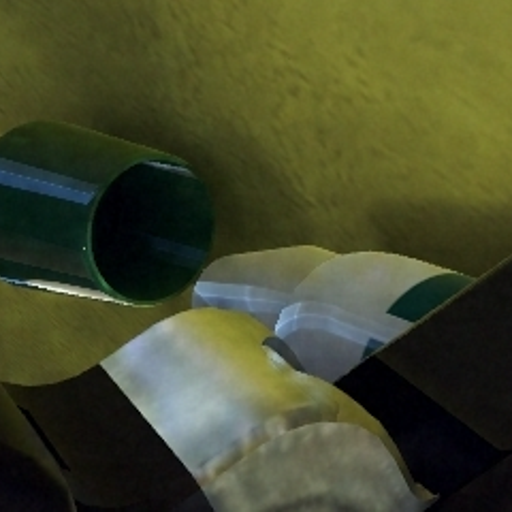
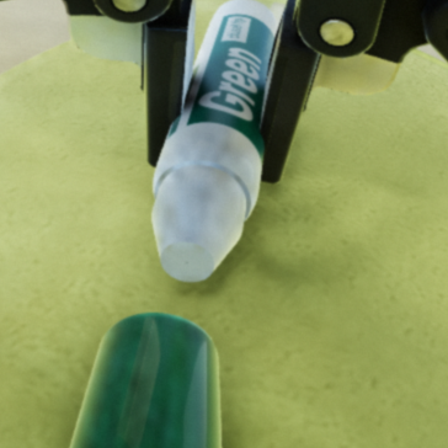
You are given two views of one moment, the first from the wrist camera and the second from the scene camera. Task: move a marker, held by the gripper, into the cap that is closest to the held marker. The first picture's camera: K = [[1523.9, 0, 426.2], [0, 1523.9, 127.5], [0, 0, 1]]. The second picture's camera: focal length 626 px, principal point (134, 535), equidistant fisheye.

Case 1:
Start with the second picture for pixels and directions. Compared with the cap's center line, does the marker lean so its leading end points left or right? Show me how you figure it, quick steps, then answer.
Leading end at (187, 262)
50 mm back along its center line: (224, 111)
If it were straight, that would be at (201, 112)
The difference has a component of 22.4 px right
At about 4.99 px/mm, that's 22.4 / 4.99 = 4.5 mm
Its back end leans asin(4.5 / 50) = 5° that way, so its leading end points left
=> Left
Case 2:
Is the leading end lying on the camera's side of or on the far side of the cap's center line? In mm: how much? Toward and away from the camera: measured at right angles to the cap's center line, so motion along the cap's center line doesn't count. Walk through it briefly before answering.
The second picture: leading end at (187, 262), cap at (159, 352)
The first picture: leading end at (225, 296), cap at (153, 230)
Let g be the gap along the axis, d the offset away from the second picture's camera, and s the offset to the right in the second picture
s ≈ 2.5 mm
In the second picture it looks 13.9 mm out along the axis: 0.76 g - 0.65 d + 0.01 s = 13.9
In the first picture it looks 8.1 mm out along the axis: 0.56 g + 0.54 d + 0.63 s = 8.1
Solving: g = 15.2 mm, d = -3.6 mm
=> Camera's side, 3.6 mm
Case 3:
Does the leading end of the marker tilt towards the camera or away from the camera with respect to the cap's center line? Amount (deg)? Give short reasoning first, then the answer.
Leading end at (187, 262)
50 mm back along its center line: (224, 111)
If it were straight, that would be at (201, 112)
The difference has a component of 4.0 px towards the camera
At about 4.12 px/mm, that's 4.0 / 4.12 = 1.0 mm
Its back end leans asin(1.0 / 50) = 1° that way, so its leading end points away from the camera
=> Away, 1 degree
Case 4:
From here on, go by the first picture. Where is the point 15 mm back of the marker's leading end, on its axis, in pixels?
(330, 338)
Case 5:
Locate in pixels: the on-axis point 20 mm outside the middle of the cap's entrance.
(273, 258)
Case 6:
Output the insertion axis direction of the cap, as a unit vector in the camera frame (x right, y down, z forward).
[-0.68, -0.08, 0.73]
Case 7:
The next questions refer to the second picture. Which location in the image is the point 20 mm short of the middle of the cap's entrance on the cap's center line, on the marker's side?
(170, 258)
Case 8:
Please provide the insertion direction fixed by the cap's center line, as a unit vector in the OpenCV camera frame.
[-0.12, 0.91, -0.41]
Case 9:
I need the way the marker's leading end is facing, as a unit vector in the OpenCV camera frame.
[-0.20, 0.90, -0.39]
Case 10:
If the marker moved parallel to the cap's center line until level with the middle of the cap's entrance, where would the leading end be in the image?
(179, 336)
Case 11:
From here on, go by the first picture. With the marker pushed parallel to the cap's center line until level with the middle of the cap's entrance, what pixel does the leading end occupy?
(138, 272)
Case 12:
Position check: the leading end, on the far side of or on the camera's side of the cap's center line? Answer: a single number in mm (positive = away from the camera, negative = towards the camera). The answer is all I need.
-0.4
